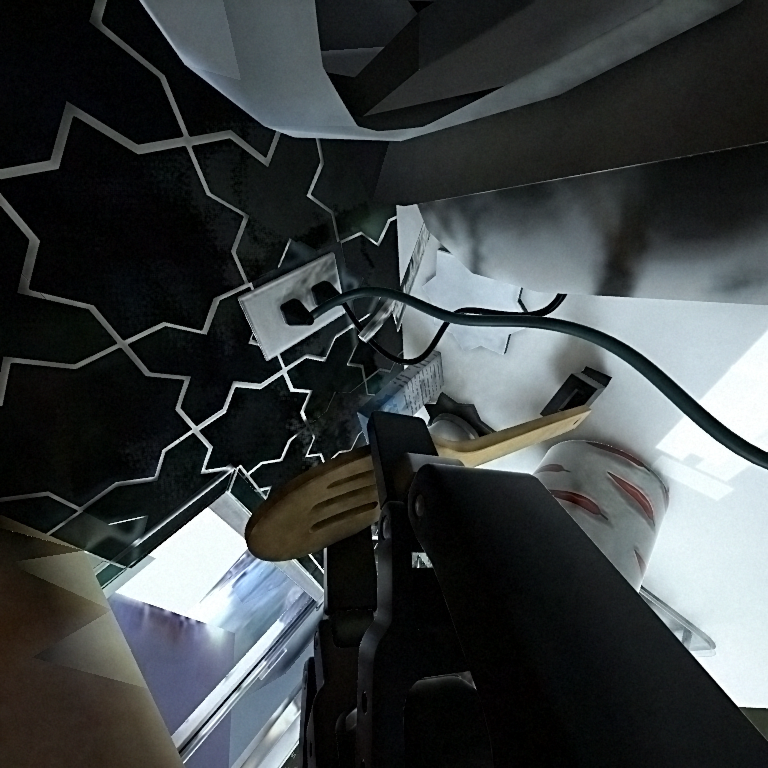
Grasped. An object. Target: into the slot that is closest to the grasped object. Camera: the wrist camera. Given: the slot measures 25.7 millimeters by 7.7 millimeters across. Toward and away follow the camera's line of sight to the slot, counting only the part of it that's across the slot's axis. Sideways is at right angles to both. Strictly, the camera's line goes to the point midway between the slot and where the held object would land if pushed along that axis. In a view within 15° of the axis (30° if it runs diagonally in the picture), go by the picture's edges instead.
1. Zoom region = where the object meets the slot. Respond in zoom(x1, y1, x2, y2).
zoom(540, 370, 640, 470)
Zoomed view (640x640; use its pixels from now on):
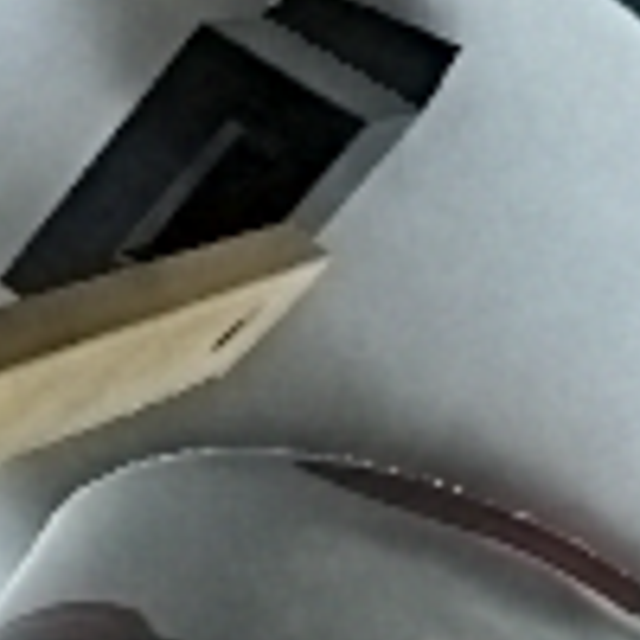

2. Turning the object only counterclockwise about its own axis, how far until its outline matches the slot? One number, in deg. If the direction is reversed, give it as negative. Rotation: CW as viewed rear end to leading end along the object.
2

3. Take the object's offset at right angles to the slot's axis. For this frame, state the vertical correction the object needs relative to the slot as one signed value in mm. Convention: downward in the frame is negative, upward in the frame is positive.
+16.0 mm

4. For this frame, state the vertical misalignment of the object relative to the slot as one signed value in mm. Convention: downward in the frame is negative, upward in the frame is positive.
-16.0 mm

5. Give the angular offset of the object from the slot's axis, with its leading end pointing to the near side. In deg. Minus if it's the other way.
3

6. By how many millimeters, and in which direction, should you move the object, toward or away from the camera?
3.7 mm away from the camera

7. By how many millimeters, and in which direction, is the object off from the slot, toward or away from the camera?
3.7 mm toward the camera
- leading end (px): (264, 297)
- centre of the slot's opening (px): (197, 201)
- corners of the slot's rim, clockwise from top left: (229, 118), (278, 149), (166, 283), (121, 251)

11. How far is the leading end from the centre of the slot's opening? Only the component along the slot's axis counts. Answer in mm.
Unclear from this far: about 0 to 14 mm. A closer look would settle it.
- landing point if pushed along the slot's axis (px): (272, 293)
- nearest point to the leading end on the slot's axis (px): (189, 204)
